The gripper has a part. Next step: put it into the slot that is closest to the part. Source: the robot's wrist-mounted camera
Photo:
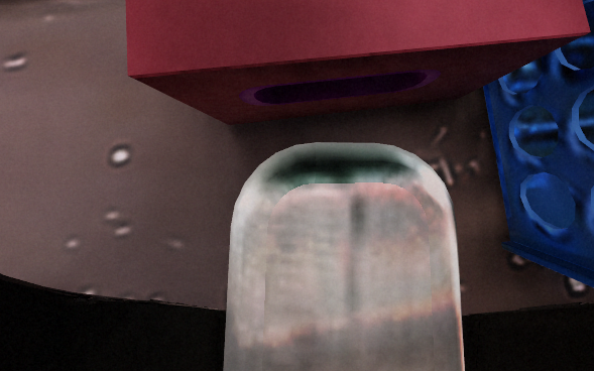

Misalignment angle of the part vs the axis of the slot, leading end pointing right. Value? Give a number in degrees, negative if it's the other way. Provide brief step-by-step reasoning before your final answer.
Leading end at (344, 143)
50 mm back along its center line: (345, 328)
If it were straight, that would be at (369, 327)
The difference has a component of 24.3 px left
At about 3.72 px/mm, that's 24.3 / 3.72 = 6.5 mm
Its tail end leans asin(6.5 / 50) = 7° that way, so its leading end points right
Answer: 7
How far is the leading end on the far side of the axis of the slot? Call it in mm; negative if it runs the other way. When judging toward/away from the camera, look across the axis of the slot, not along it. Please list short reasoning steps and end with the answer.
Leading end at (344, 143), slot at (341, 89)
Gap along the axis ≈ 21.0 mm
Pushed straight in, it lands at (335, 74)
Its miss has a component of 15.1 px closer to the camera
Scale that way ≈ 0.91 px/mm
Offset = 15.1 / 0.91 = 16.6 mm
Answer: -16.6
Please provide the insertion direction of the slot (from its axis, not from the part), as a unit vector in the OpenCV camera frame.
[-0.13, -0.98, 0.13]
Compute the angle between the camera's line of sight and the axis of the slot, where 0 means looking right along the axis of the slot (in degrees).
74
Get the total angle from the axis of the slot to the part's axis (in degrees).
8
